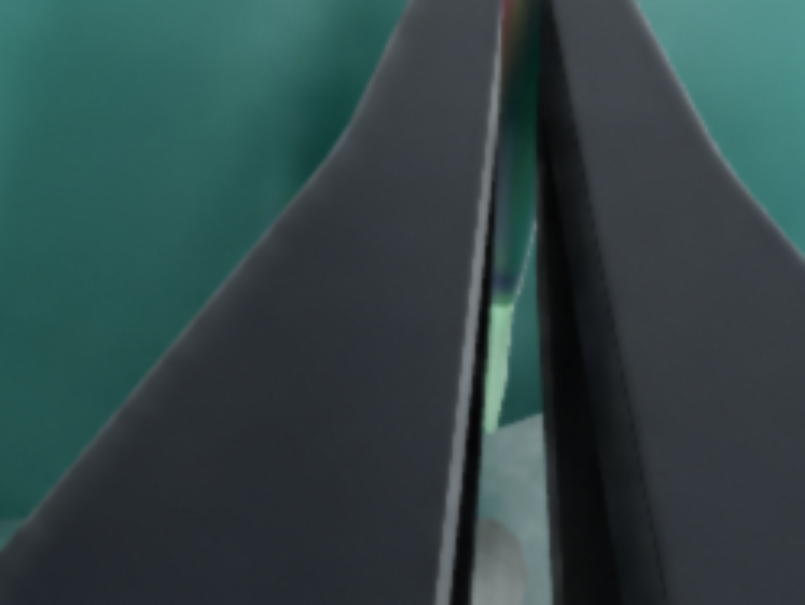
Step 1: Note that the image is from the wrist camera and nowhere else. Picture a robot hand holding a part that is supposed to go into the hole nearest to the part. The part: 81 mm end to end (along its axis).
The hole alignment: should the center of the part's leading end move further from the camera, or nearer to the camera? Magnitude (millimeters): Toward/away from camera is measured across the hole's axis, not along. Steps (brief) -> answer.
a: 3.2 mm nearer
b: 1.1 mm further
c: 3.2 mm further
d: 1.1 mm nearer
Leading end at [489, 427], hole at [481, 569]
Gap along the axis ≈ 11.6 mm
Pushed straight in, it lands at [481, 525]
Its miss has a component of 43.3 px further from the camera
Scale that way ≈ 13.7 px/mm
Offset = 43.3 / 13.7 = 3.2 mm
Answer: a
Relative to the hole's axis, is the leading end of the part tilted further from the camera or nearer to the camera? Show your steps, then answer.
Leading end at [489, 427]
30 mm back along its center line: [514, 101]
If it were straight, that would be at [512, 141]
The difference has a component of 43.3 px further from the camera
At about 10.83 px/mm, that's 43.3 / 10.83 = 4.0 mm
Its rear end leans asin(4.0 / 30) = 8° that way, so its leading end points nearer to the camera
Answer: nearer
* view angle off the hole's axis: 31°
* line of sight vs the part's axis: 42°
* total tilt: 8°
